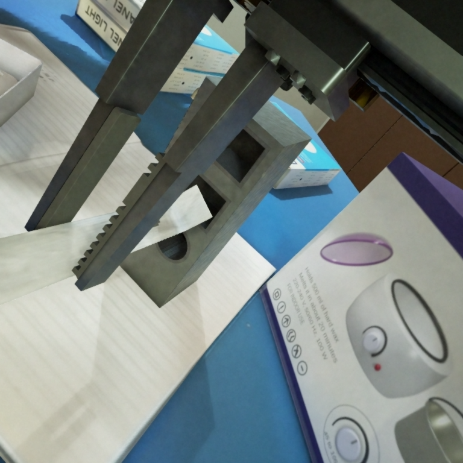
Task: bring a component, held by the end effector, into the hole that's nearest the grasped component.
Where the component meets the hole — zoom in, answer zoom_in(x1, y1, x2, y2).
zoom_in(140, 130, 270, 260)
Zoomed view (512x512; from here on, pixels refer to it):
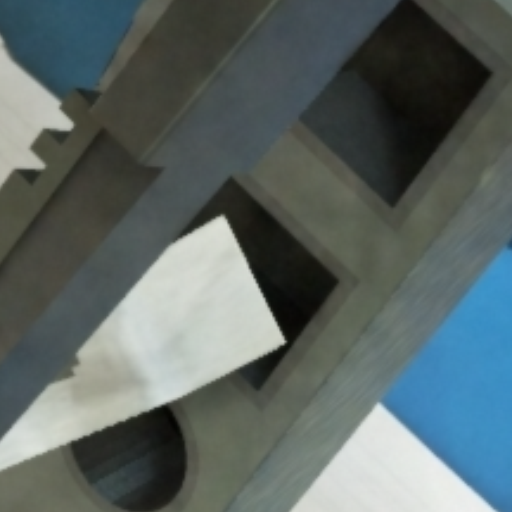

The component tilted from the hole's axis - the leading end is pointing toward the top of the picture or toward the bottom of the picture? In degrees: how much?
Down, 3°

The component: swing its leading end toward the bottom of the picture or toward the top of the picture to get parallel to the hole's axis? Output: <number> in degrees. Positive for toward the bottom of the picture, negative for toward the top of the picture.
-3

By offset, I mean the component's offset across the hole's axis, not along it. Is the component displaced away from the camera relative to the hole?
Yes

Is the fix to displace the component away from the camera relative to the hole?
No

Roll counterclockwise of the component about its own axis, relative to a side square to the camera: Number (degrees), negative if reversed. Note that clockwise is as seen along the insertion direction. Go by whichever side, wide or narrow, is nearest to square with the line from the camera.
10

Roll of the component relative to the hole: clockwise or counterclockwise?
Clockwise

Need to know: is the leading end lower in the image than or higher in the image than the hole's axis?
Lower

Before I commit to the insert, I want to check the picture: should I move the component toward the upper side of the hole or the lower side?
Move it toward the upper side in the picture.

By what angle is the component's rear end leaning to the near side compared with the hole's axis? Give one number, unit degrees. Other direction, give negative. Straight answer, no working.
7

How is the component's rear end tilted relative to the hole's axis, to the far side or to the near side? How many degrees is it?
Near side, 7°

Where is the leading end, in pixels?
[204, 306]

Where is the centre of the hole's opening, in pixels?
[238, 280]

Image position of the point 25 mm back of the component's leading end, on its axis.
[102, 337]

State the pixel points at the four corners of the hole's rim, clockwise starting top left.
[218, 163], [339, 280], [257, 391], [144, 279]

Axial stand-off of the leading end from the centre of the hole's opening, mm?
6.6 mm

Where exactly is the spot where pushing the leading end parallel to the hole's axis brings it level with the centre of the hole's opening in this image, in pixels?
[230, 295]

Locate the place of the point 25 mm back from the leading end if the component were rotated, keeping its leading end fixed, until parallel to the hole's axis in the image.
[89, 356]
